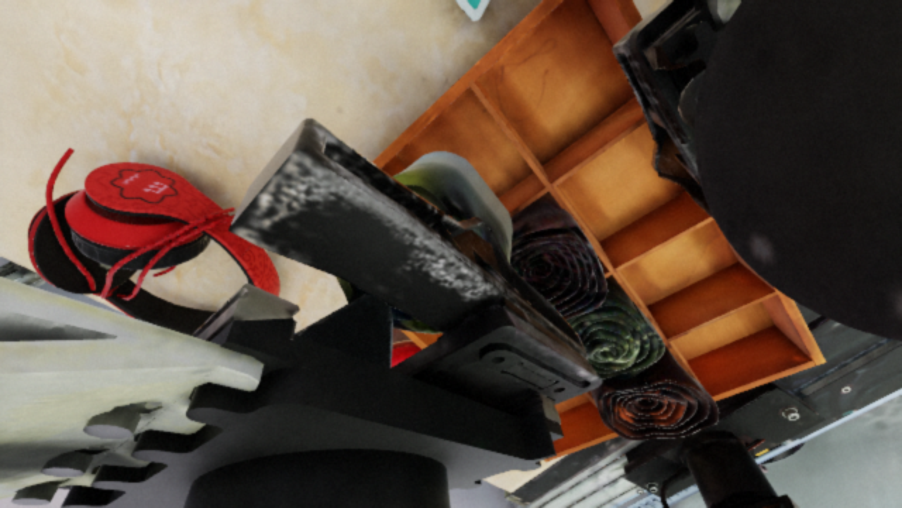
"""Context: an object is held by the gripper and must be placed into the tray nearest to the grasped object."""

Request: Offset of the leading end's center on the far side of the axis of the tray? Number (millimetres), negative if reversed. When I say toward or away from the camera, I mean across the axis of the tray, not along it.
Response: 23
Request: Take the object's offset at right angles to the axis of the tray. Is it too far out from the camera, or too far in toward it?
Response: Too far out from the camera, 23 mm.
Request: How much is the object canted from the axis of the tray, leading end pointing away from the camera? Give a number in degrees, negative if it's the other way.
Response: 0.5
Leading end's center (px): (440, 223)
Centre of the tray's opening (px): (461, 178)
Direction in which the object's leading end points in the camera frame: [0.18, -0.45, 0.88]
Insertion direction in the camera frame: [0.10, -0.48, 0.87]
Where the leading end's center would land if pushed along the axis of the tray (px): (446, 205)
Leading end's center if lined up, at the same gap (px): (457, 193)
